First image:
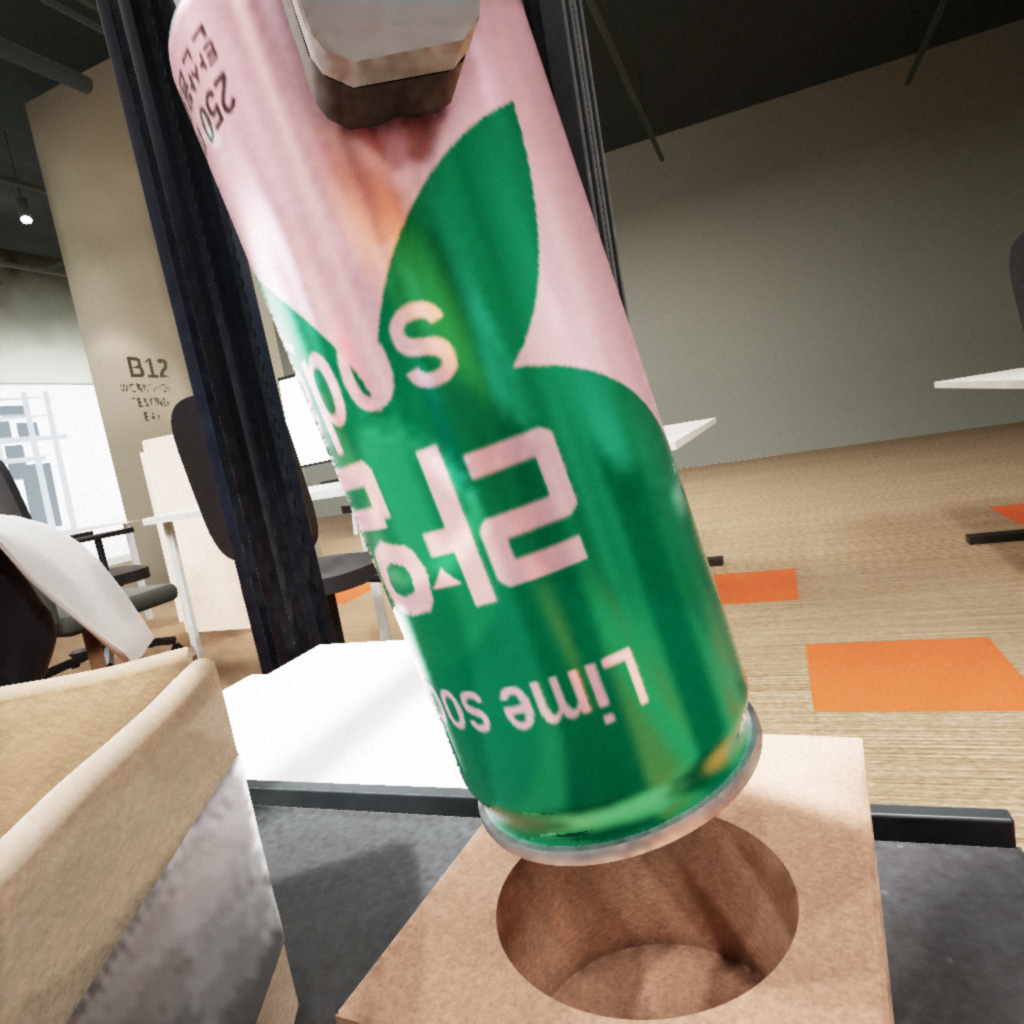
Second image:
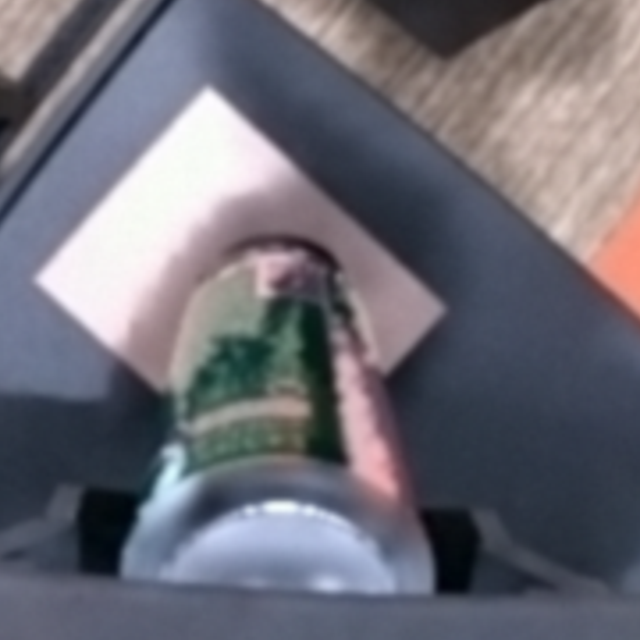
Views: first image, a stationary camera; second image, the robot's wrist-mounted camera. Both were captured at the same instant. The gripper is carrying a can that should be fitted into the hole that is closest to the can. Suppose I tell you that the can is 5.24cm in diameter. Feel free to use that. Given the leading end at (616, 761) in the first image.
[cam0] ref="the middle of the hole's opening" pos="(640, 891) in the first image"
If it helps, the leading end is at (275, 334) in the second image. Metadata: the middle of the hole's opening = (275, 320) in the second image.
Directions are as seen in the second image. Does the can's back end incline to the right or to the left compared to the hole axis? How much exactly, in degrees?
Left, 1°
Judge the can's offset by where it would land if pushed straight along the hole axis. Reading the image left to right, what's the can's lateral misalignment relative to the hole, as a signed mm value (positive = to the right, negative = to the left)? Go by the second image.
-0.6 mm
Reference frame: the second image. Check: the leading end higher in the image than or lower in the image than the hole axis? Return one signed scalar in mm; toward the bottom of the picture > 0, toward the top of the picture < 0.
0.3
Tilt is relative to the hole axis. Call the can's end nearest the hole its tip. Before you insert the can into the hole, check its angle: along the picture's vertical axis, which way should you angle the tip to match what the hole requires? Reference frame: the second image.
Down
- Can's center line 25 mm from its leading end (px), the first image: (570, 636)
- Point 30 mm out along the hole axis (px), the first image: (615, 738)
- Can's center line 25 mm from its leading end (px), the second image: (275, 367)
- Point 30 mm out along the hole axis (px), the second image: (278, 336)
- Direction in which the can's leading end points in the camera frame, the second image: [-0.02, -0.30, 0.95]
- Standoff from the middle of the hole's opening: 25.4 mm
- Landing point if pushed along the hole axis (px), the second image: (273, 321)
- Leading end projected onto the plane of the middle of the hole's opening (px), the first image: (637, 890)
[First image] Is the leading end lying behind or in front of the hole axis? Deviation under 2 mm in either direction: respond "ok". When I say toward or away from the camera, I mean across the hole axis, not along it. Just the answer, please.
ok
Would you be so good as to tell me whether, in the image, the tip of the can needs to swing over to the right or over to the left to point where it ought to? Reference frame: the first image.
It needs to swing 10° over to the left.
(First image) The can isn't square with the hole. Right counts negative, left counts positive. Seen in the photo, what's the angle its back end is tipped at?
10°
